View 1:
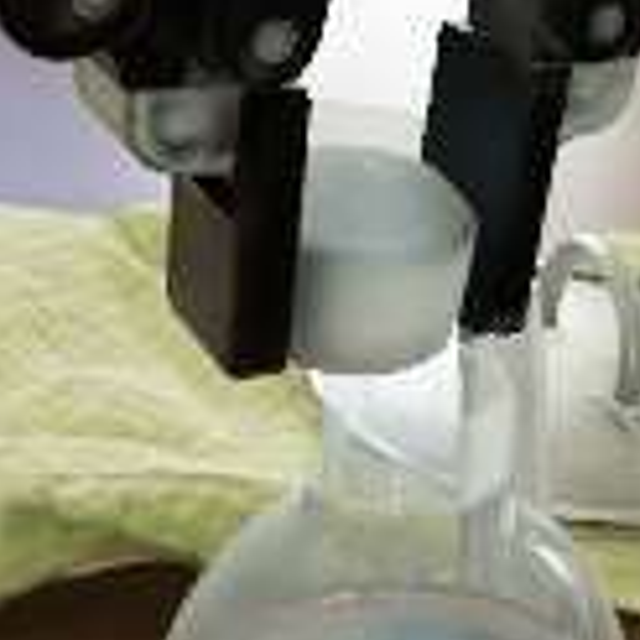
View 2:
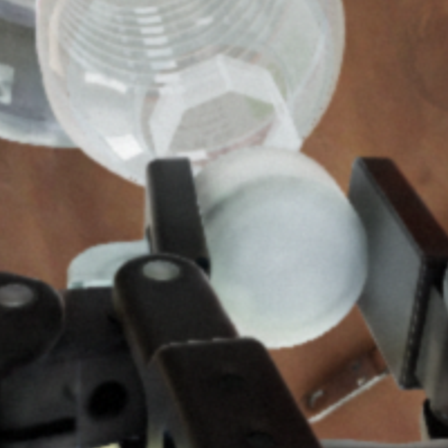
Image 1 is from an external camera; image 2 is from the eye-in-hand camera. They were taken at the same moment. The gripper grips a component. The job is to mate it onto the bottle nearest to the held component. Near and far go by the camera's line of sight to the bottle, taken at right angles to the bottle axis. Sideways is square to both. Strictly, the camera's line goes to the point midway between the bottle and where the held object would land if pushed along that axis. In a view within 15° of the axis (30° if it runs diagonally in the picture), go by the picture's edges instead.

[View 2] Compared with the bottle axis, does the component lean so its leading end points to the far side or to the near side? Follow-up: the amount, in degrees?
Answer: far side, 11°
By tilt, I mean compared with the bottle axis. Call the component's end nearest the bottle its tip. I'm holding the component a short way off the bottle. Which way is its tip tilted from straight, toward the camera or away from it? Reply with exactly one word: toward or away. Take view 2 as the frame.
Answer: away
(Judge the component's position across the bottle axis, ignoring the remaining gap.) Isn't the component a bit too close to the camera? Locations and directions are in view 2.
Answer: No
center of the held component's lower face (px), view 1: (341, 305)
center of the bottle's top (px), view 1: (420, 380)
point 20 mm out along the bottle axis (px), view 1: (429, 238)
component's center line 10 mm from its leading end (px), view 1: (353, 241)
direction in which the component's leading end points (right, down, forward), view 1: [-0.28, 0.81, 0.51]
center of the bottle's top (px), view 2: (229, 149)
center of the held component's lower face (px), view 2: (259, 229)
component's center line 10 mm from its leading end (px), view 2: (269, 250)
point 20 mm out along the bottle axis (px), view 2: (251, 208)
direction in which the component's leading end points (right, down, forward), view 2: [-0.01, -0.33, 0.95]
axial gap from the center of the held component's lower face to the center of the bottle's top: 0.006 m
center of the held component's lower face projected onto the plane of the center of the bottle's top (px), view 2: (252, 211)
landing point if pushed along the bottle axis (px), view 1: (339, 347)
